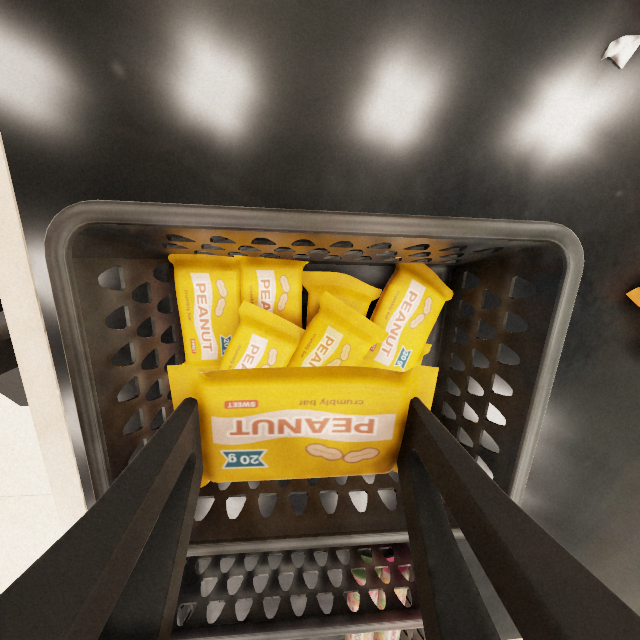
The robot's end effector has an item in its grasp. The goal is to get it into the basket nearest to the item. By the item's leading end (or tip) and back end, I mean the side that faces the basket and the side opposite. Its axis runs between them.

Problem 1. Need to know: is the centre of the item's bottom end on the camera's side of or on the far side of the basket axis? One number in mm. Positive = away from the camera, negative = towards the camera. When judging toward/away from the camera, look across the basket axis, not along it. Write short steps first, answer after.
Leading end at (304, 410), basket at (331, 408)
Gap along the axis ≈ 25.9 mm
Pushed straight in, it lands at (302, 374)
Its miss has a component of 38.0 px towards the camera
Scale that way ≈ 2.19 px/mm
Offset = 38.0 / 2.19 = 17.4 mm
Answer: -17.4
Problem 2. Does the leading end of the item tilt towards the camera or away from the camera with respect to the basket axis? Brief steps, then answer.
Leading end at (304, 410)
10 mm back along its center line: (306, 433)
If it were straight, that would be at (306, 431)
The difference has a component of 2.3 px away from the camera
At about 3.11 px/mm, that's 2.3 / 3.11 = 0.7 mm
Its back end leans asin(0.7 / 10) = 4° that way, so its leading end points towards the camera
Answer: towards
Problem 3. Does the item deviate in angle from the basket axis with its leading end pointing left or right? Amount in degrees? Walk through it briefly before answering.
Leading end at (304, 410)
10 mm back along its center line: (306, 433)
If it were straight, that would be at (306, 431)
The difference has a component of 0.1 px right
At about 3.62 px/mm, that's 0.1 / 3.62 = 0.0 mm
Its back end leans asin(0.0 / 10) = 0° that way
Answer: 0°
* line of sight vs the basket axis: 33°
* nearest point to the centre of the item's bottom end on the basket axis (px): (340, 451)
